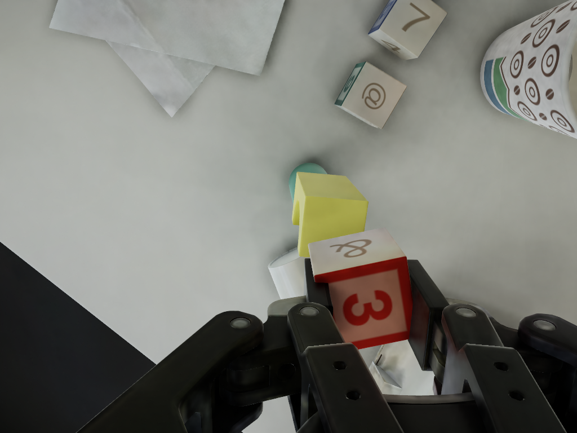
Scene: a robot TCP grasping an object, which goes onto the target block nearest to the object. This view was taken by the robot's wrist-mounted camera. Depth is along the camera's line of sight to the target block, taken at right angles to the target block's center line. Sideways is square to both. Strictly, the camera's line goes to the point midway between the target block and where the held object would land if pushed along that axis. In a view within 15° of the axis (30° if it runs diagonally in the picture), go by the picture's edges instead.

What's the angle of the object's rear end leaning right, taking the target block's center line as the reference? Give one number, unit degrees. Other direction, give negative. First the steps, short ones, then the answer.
Leading end at (353,270)
30 mm back along its center line: (367,307)
If it were straight, that would be at (370,305)
The difference has a component of 2.8 px left
At about 3.09 px/mm, that's 2.8 / 3.09 = 0.9 mm
Its rear end leans asin(0.9 / 30) = 2° that way, so its leading end points right
=> -2
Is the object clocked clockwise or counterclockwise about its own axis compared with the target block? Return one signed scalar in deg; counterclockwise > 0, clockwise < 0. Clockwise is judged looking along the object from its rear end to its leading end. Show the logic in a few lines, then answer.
Across its leading end, its midline runs from (315,278) to (391,262)
Matched to the target block, that would run from (314,267) to (391,273)
So it's rolled about 18° counterclockwise
=> 18
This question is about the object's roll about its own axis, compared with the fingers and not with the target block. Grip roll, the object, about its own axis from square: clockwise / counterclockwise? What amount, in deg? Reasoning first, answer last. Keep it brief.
Across its leading end, its midline runs from (315,278) to (391,262)
Square in the fingers, that would run from (314,270) to (391,270)
So it's rolled about 13° counterclockwise
=> 13° counterclockwise
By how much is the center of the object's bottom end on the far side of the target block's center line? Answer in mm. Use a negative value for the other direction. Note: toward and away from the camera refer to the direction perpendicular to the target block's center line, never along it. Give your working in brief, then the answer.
Leading end at (353,270), target block at (333,229)
Gap along the axis ≈ 33.0 mm
Pushed straight on, it lands at (340,242)
Its miss has a component of 15.0 px farther from the camera
Scale that way ≈ 2.08 px/mm
Offset = 15.0 / 2.08 = 7.2 mm
=> 7.2
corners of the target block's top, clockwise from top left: (305,195), (369,200), (360,261), (298,256)
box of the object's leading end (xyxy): [307, 226, 397, 312]
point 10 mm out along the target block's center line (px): (336,236)
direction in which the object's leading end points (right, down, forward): [-0.02, -0.29, 0.96]
